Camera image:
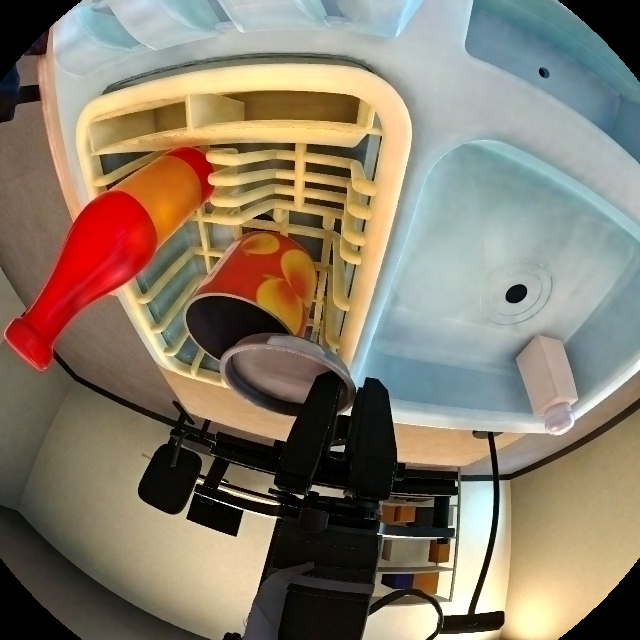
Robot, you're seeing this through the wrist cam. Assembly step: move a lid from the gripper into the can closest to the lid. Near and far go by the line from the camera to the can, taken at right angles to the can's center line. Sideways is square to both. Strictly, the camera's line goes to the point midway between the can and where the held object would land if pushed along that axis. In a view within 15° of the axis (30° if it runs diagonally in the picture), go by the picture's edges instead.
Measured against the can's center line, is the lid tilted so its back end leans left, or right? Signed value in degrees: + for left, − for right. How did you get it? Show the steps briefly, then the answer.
Leading end at (289, 373)
10 mm back along its center line: (284, 391)
If it were straight, that would be at (284, 391)
The difference has a component of 0.1 px right
At about 2.16 px/mm, that's 0.1 / 2.16 = 0.0 mm
Its back end leans asin(0.0 / 10) = 0° that way
So: 0
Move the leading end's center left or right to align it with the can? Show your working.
Leading end at (289, 373), can at (238, 339)
Gap along the axis ≈ 10.0 mm
Pushed straight in, it lands at (294, 357)
Its miss has a component of 58.6 px right
Scale that way ≈ 1.99 px/mm
Offset = 58.6 / 1.99 = 29.4 mm
So: Left
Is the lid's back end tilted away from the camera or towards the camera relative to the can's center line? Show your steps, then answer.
If it were straight, the lid would be seen about 60° from end-on
It's seen about 59° from end-on
Its back end leans 60 - 59 = 1° towards the camera, so its leading end points away from the camera
So: Towards
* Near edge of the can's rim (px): (246, 301)
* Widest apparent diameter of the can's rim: 117 px
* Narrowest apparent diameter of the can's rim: 65 px
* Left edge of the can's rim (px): (185, 318)
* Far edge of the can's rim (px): (233, 366)
